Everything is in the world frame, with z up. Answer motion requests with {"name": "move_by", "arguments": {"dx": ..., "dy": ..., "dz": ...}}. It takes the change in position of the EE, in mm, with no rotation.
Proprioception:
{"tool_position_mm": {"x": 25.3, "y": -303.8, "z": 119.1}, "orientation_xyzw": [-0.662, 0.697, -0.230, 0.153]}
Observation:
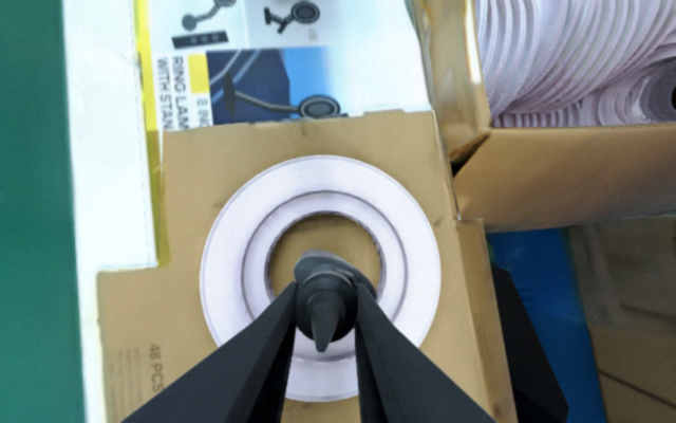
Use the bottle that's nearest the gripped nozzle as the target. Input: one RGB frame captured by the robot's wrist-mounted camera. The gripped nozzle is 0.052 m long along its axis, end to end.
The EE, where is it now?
{"x": 25.3, "y": -303.8, "z": 119.1}
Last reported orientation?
[-0.662, 0.697, -0.230, 0.153]
